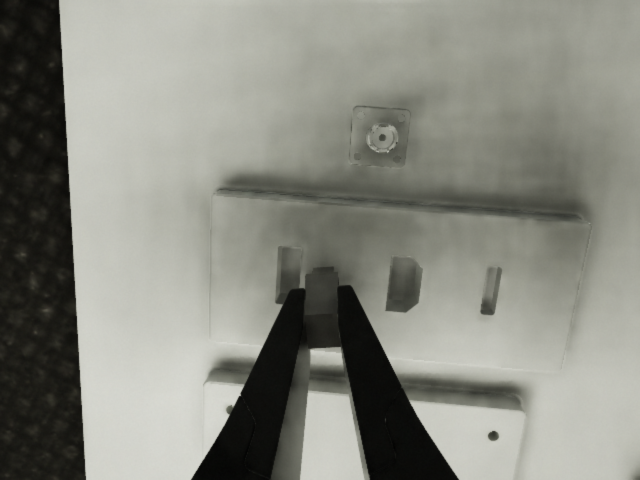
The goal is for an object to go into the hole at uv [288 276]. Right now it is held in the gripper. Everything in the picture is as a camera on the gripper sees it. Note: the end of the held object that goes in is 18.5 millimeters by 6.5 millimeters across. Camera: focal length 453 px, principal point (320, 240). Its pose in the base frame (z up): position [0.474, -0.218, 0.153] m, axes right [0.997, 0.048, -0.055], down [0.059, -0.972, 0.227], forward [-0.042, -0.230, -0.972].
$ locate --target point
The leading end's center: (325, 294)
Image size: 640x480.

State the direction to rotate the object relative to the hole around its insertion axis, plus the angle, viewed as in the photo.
clockwise, 8.9°
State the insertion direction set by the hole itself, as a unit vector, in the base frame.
[0.00, 0.00, -1.00]
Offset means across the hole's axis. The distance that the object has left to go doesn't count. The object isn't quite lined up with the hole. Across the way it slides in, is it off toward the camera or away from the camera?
away
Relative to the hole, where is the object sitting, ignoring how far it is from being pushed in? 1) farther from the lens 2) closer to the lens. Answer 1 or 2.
1
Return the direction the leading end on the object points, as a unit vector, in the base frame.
[-0.01, 0.03, -1.00]
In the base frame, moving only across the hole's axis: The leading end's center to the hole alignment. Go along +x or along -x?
-x
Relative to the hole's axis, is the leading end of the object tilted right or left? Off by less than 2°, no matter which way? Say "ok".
ok
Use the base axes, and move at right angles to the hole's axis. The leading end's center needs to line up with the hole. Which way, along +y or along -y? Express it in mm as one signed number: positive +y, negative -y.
+4.7
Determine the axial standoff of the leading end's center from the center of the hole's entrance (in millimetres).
2.0 mm
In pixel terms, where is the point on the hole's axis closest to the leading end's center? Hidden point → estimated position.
(287, 278)
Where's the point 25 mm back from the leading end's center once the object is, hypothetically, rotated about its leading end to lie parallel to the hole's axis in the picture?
(321, 327)
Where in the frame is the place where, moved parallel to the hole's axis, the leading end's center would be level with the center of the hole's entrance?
(326, 292)
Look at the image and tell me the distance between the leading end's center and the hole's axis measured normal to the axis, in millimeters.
13.2 mm
